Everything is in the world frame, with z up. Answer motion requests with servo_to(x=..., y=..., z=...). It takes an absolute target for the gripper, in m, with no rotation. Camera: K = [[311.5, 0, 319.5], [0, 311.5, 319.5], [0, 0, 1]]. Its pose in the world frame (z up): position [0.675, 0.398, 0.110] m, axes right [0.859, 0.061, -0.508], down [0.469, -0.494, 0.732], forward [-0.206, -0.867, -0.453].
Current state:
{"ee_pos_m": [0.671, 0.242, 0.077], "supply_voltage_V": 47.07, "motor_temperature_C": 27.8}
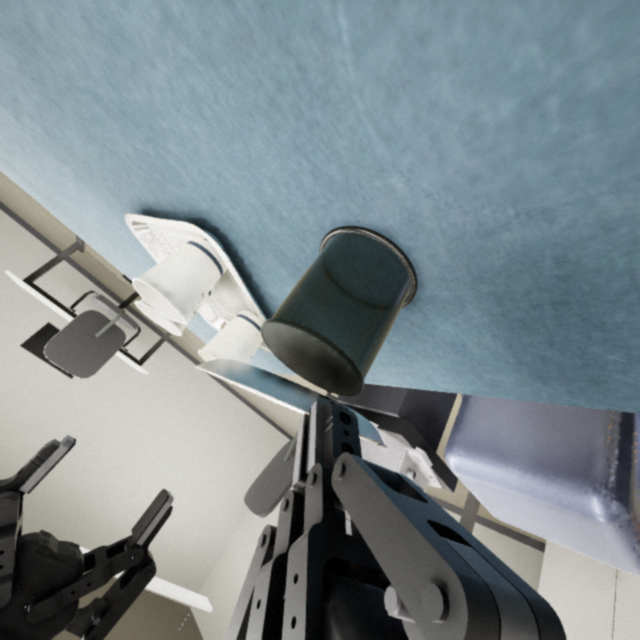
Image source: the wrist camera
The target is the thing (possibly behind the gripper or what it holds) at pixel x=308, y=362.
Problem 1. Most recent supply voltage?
47.07 V
